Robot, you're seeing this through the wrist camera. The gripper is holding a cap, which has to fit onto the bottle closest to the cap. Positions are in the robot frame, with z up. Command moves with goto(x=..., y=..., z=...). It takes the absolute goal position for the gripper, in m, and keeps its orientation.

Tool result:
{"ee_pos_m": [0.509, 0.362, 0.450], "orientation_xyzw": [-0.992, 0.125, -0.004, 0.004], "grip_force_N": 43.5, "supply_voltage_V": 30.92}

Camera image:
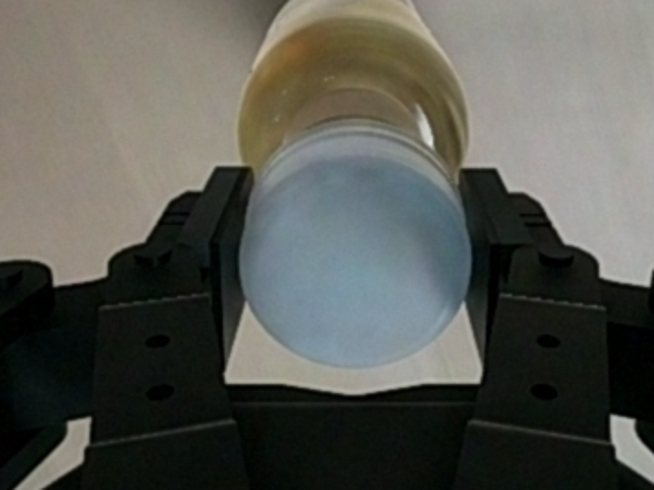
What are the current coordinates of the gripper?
[0.509, 0.362, 0.450]
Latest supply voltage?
30.92 V
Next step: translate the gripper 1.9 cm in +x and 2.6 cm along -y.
goto(x=0.528, y=0.336, z=0.450)
